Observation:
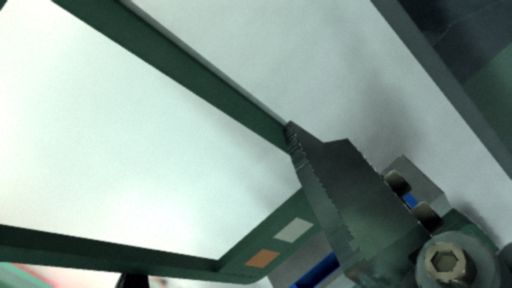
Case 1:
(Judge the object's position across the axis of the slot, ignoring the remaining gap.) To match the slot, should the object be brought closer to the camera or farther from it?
Closer
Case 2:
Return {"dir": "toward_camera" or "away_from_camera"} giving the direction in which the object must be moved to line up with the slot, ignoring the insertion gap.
{"dir": "toward_camera"}
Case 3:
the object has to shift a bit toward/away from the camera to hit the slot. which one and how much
toward, 10.9 mm
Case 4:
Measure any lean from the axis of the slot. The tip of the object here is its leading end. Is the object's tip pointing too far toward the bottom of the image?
Yes
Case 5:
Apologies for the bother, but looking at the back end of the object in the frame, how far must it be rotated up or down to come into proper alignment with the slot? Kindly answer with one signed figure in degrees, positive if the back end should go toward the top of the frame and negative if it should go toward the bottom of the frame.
-2°
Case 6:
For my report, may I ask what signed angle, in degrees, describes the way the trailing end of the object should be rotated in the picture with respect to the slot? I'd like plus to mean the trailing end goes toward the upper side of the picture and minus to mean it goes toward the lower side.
-2°
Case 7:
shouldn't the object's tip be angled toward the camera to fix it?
no
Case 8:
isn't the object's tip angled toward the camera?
yes
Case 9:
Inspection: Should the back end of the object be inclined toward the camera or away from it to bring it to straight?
The back end should be inclined 5° toward the camera.
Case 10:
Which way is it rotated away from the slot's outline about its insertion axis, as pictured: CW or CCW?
CW
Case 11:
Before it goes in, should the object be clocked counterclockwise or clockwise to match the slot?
counterclockwise
